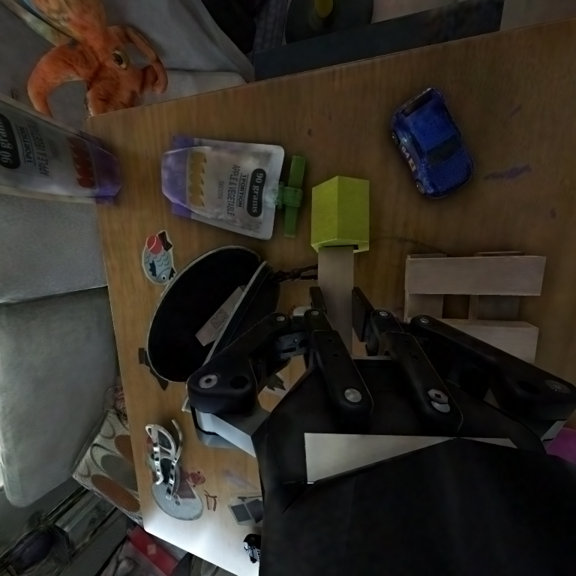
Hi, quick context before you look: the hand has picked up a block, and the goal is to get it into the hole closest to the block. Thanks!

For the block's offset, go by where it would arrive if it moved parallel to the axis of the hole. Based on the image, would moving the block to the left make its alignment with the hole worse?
Yes
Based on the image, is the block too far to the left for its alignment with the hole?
Yes
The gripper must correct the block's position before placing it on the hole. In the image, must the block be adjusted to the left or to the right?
To the right
